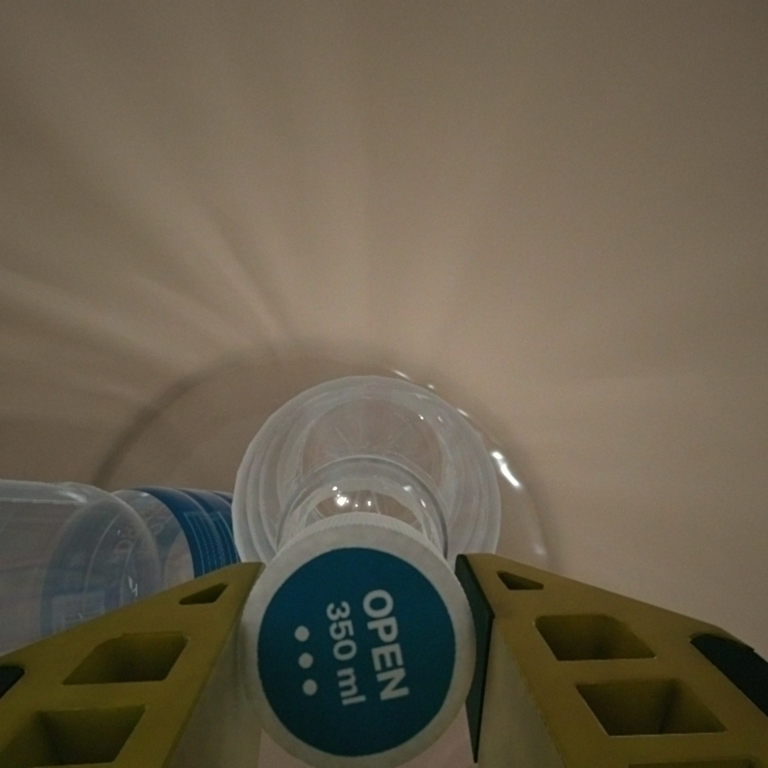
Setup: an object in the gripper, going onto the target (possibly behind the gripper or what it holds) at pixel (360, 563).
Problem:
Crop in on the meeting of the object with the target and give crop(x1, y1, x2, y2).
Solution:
crop(110, 328, 550, 768)
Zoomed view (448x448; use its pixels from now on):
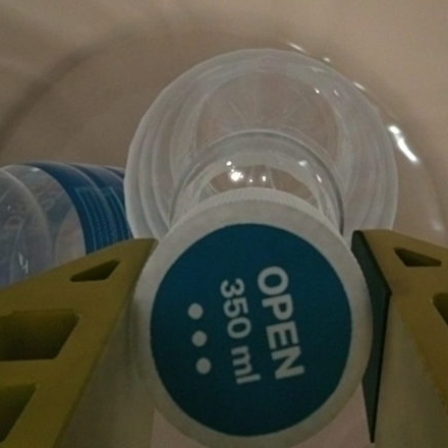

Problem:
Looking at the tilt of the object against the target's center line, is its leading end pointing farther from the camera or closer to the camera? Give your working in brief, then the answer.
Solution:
If it were straight, the object would be seen about 19° from end-on
It's seen about 15° from end-on
Its tail end leans 19 - 15 = 4° closer to the camera, so its leading end points farther from the camera
=> farther

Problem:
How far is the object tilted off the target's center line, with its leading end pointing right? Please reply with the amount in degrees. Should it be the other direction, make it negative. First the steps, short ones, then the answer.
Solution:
Leading end at (253, 294)
10 mm back along its center line: (252, 315)
If it were straight, that would be at (250, 322)
The difference has a component of 0.7 px right
At about 7.8 px/mm, that's 0.7 / 7.8 = 0.1 mm
Its tail end leans asin(0.1 / 10) = 1° that way, so its leading end points left
=> -1

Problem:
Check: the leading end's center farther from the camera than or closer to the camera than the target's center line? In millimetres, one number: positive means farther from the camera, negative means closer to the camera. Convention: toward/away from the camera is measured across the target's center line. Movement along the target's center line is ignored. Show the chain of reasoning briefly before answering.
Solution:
Leading end at (253, 294), target at (254, 239)
Gap along the axis ≈ 3.2 mm
Pushed straight on, it lands at (254, 286)
Its miss has a component of 47.0 px farther from the camera
Scale that way ≈ 6.73 px/mm
Offset = 47.0 / 6.73 = 7.0 mm
=> 7.0

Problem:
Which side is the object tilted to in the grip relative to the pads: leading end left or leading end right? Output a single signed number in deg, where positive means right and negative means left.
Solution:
0
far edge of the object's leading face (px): (241, 405)
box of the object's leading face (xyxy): [148, 187, 357, 406]
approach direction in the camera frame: [-0.01, 0.04, 1.00]
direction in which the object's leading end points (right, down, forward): [-0.03, 0.13, 0.99]
